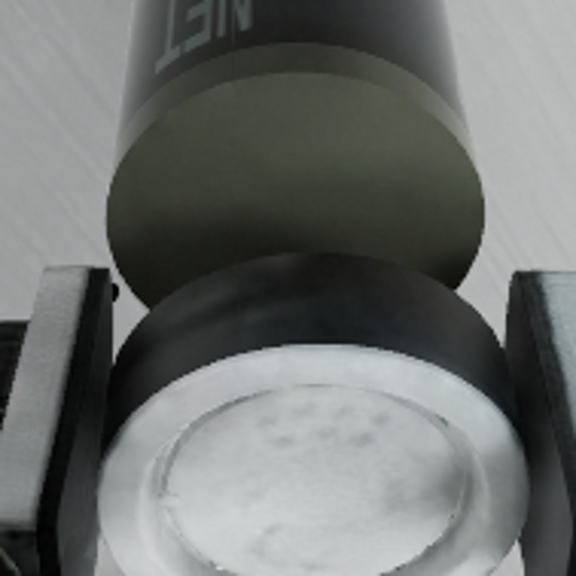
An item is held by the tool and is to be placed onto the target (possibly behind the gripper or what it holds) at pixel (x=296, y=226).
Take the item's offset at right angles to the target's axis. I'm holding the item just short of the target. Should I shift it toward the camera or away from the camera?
I should shift it toward the camera.
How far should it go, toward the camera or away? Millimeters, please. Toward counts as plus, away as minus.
+8 mm
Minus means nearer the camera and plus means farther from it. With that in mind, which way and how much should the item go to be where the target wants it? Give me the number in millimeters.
-8 mm
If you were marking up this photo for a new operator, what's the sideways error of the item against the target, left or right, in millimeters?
Right, 1 mm
